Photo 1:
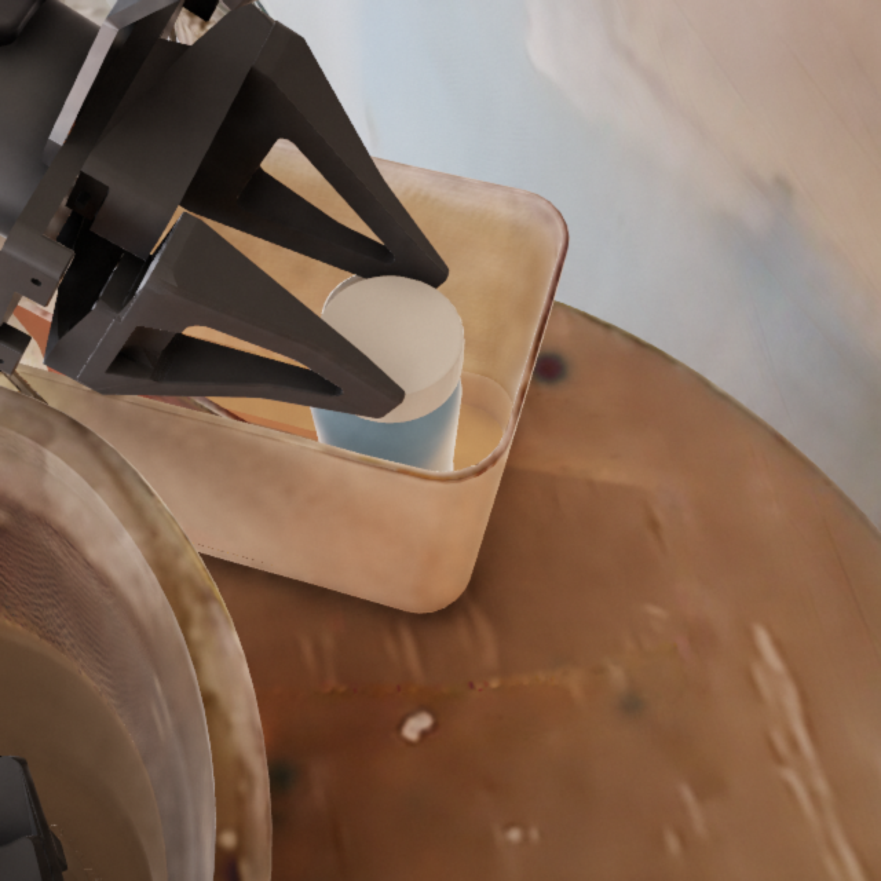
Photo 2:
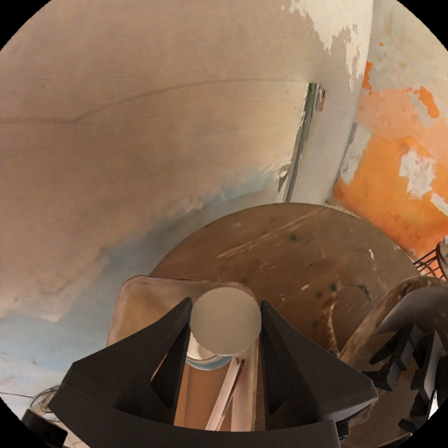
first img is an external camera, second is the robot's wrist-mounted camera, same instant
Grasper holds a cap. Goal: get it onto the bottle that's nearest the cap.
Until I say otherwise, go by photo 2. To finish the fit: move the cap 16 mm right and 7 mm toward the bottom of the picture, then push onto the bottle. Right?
Not yet. That move goes the wrong way. Shift the cap 16 mm left and 7 mm toward the bottom of the picture. Then slide it straight on.
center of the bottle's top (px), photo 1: (380, 315)
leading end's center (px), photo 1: (390, 361)
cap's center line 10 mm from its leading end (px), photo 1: (390, 341)
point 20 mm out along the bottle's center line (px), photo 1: (377, 271)
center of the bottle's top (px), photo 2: (199, 335)
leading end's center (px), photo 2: (225, 324)
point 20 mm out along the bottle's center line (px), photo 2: (194, 330)
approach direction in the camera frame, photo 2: [0.02, 0.64, 0.77]
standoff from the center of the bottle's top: 1 mm
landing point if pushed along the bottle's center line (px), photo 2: (225, 324)
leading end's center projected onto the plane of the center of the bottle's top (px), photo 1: (390, 363)

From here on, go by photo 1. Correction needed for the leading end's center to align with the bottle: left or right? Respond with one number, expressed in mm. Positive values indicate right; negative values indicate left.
-2

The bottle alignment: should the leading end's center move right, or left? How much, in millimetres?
2 mm left

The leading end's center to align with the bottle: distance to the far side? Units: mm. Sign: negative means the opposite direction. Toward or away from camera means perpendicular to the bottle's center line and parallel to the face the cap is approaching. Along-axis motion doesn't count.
17

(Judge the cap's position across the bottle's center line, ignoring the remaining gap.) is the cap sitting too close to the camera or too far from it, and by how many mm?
too close to the camera, 17 mm
